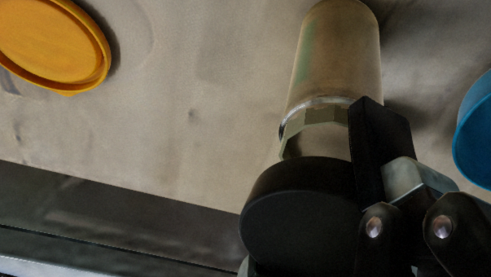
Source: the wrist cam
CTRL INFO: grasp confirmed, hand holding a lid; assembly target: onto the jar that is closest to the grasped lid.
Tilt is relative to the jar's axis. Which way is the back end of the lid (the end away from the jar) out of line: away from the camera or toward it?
Toward it
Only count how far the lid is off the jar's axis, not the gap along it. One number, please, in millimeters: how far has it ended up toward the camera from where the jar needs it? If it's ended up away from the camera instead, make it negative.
+18.2 mm
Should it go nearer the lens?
No
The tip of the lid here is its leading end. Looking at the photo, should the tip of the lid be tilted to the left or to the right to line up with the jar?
To the left.
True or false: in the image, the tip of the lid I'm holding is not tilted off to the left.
True
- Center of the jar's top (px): (331, 158)
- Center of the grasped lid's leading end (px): (327, 213)
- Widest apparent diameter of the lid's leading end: 158 px
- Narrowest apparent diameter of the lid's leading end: 100 px
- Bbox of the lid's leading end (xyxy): [252, 155, 406, 260]
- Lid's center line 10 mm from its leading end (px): (321, 239)
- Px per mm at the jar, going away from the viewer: 1.5
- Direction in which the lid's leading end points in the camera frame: [0.20, -0.60, 0.78]
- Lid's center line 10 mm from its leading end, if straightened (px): (325, 241)
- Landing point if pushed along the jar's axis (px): (333, 128)
